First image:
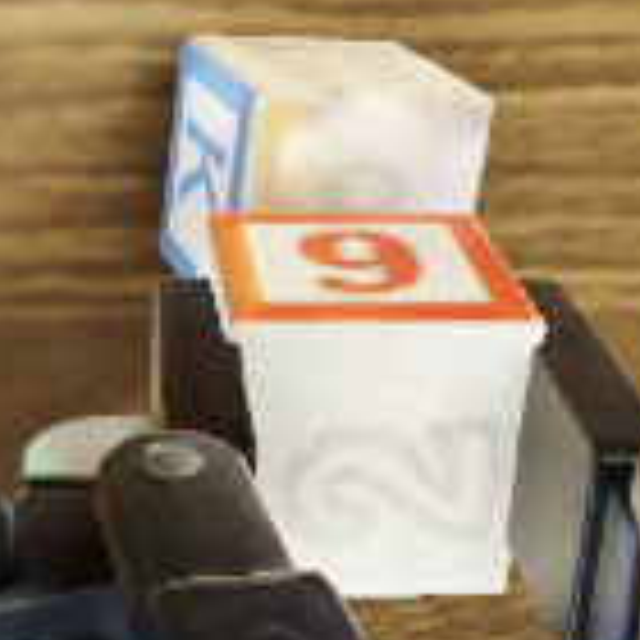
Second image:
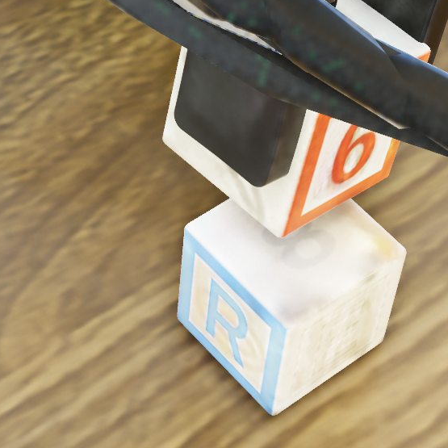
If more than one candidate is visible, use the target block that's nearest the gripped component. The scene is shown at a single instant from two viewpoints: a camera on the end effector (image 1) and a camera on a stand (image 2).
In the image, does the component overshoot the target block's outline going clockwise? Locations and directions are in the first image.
No.
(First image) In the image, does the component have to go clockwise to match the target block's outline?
Yes.
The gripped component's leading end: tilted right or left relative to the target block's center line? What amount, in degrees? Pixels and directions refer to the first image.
Right, 11 degrees
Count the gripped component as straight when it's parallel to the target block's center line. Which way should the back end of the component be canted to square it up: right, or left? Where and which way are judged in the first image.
It should be canted right.
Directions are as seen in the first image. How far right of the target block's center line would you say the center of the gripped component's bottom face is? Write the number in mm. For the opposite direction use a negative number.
-5.7
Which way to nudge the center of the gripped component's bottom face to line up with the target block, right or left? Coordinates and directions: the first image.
Right
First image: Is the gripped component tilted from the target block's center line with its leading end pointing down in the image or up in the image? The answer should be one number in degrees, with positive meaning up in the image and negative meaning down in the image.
1
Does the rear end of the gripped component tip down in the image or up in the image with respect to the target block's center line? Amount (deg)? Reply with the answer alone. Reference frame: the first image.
Down, 1 degree
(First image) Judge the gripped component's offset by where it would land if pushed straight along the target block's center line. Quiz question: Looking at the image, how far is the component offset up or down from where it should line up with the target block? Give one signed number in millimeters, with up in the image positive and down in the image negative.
-11.2 mm
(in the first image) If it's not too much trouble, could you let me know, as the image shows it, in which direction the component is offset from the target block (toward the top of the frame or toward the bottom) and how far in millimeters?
Toward the bottom of the frame, 11.2 mm
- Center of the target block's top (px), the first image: (359, 218)
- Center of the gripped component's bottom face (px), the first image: (325, 337)
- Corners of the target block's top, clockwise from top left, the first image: (252, 90), (499, 96), (455, 334), (222, 337)
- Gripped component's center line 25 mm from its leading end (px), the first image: (362, 444)
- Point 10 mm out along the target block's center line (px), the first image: (392, 249)
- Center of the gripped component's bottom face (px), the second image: (275, 160)
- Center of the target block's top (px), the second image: (296, 236)
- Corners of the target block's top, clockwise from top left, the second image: (181, 224), (303, 150), (411, 248), (288, 330)
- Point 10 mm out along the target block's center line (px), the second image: (301, 200)
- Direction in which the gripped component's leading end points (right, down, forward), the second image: [-0.21, 0.70, 0.69]
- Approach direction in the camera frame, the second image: [-0.09, 0.59, 0.80]
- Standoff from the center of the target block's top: 6.5 mm
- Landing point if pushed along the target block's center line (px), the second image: (272, 184)
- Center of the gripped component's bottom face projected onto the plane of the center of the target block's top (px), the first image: (306, 314)
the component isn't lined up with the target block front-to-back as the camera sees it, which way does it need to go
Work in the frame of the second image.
forward, toward the camera
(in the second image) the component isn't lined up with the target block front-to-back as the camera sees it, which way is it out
back, away from the camera
